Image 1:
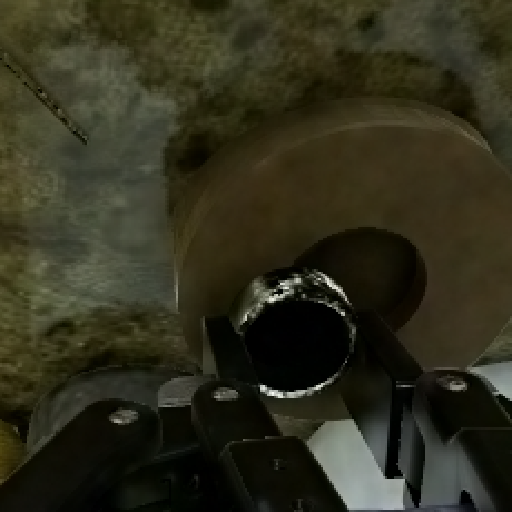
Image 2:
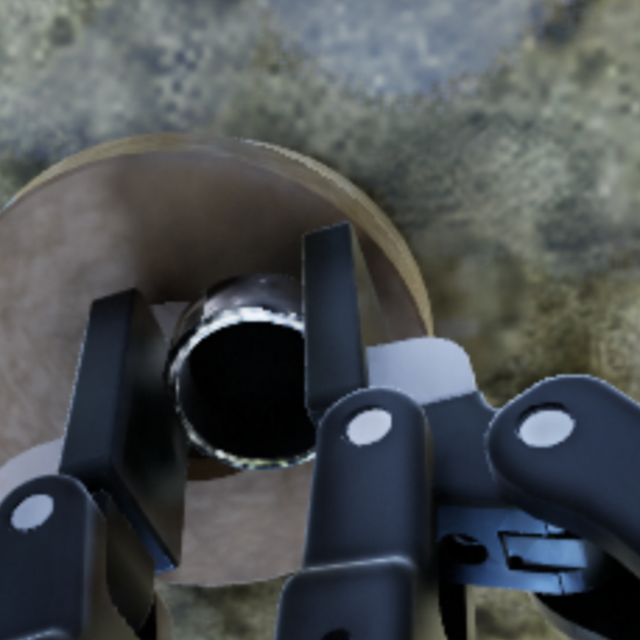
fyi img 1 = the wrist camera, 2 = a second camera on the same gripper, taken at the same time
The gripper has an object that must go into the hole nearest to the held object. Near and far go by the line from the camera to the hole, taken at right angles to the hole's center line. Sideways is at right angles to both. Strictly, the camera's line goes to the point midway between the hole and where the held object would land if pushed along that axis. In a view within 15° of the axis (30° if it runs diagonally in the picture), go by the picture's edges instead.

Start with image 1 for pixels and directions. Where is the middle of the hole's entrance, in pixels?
(352, 292)

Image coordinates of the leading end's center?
(287, 320)

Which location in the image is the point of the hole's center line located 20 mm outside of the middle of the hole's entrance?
(378, 344)

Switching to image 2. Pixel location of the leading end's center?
(262, 354)

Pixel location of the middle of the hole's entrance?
(186, 396)

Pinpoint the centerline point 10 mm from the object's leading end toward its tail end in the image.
(259, 389)

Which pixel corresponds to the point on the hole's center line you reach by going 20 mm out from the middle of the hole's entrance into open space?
(165, 465)

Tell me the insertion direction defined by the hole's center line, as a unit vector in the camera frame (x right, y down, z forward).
[0.05, -0.50, 0.87]

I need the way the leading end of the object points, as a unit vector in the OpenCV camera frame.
[0.01, -0.54, 0.84]

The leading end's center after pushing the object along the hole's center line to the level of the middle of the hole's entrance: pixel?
(264, 346)

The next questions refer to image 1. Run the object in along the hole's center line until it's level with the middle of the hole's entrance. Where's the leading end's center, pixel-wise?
(284, 314)

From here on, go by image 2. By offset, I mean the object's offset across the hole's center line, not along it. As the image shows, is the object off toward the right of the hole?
Yes

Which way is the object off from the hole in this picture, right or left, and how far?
Right, 10 mm

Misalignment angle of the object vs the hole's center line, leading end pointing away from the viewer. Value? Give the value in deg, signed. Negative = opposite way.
-2

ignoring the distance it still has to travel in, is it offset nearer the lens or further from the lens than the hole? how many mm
nearer the lens, 12 mm

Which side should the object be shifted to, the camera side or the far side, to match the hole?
The far side, 12 mm.

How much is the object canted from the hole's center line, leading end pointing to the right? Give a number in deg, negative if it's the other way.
-3

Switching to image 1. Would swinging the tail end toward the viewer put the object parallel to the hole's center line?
No
